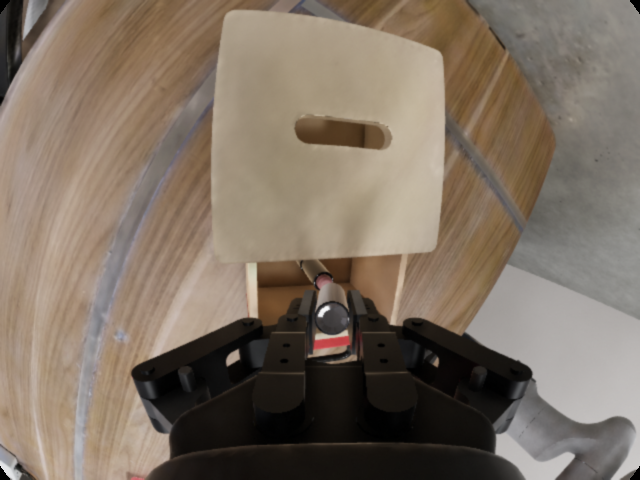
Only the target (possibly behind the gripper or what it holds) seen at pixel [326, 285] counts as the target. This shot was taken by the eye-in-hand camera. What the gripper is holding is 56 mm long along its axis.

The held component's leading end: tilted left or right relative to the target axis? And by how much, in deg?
Right, 18°

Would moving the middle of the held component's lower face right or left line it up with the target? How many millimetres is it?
0.0 mm

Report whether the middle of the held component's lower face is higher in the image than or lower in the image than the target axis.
Lower

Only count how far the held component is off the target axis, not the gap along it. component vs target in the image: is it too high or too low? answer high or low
low

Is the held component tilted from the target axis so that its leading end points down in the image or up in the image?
Down

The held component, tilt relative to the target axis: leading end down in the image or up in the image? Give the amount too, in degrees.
Down, 14°
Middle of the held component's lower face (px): [331, 295]
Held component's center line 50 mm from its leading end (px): [332, 315]
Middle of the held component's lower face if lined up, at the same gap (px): [331, 292]
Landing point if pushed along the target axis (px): [326, 288]
